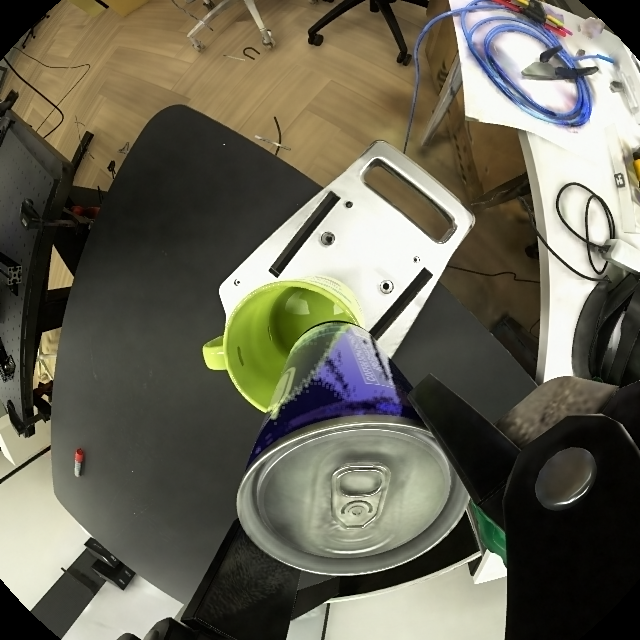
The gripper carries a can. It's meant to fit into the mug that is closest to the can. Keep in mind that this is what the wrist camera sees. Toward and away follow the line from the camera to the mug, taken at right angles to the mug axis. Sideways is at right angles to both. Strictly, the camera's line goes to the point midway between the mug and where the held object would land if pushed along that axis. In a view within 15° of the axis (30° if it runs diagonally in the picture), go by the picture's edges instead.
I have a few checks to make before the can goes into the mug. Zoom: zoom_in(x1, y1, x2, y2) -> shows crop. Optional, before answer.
zoom_in(190, 230, 540, 580)
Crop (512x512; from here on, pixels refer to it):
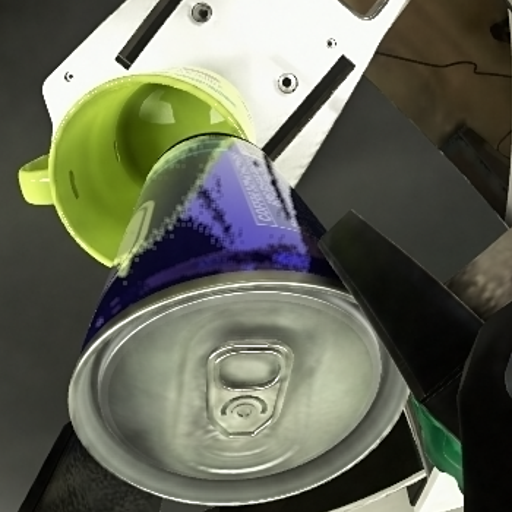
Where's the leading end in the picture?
[213, 200]
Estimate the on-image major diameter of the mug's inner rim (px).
203
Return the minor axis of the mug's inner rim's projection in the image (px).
186
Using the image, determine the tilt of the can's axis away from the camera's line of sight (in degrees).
19.1
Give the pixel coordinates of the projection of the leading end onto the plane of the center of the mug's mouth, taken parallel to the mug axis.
[214, 197]
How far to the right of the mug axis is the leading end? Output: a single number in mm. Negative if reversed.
25.1
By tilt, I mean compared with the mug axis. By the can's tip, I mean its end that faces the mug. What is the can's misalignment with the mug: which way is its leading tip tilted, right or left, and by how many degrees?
Left, 6.3 degrees
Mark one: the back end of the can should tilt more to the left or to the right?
left
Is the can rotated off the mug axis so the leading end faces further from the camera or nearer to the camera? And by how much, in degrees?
5.5 degrees further
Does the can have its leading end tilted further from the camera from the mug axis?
Yes
